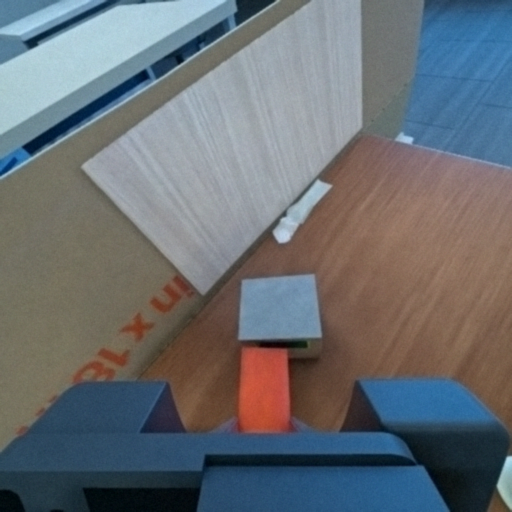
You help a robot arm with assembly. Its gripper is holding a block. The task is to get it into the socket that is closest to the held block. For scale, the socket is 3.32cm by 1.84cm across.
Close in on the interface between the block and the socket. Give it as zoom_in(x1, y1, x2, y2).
zoom_in(170, 300, 320, 450)
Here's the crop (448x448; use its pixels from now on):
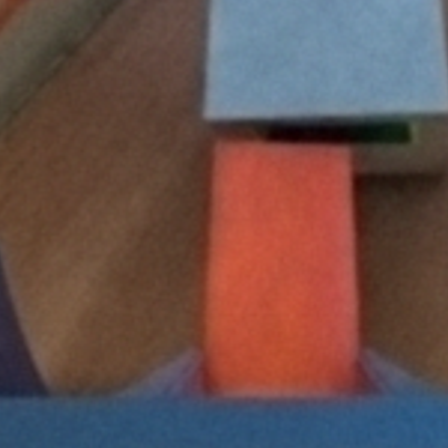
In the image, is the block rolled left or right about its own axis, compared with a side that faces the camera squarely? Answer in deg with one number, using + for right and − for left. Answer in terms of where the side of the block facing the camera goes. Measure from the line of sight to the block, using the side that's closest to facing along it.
2
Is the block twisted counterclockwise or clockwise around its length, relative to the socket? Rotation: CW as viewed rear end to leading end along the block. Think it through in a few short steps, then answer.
Across its leading end, its midline runs from [216, 148] to [347, 151]
Matched to the socket, that would run from [218, 151] to [347, 148]
So it's rolled about 13° clockwise
=> clockwise
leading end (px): [281, 149]
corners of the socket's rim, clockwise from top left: [251, 126], [409, 122], [412, 142], [268, 146]
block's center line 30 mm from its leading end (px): [280, 312]
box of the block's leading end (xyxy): [215, 140, 350, 158]
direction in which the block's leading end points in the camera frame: [0.02, -0.83, 0.55]
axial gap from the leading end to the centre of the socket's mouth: 3.8 mm
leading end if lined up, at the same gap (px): [334, 153]
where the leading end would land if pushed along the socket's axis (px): [281, 131]
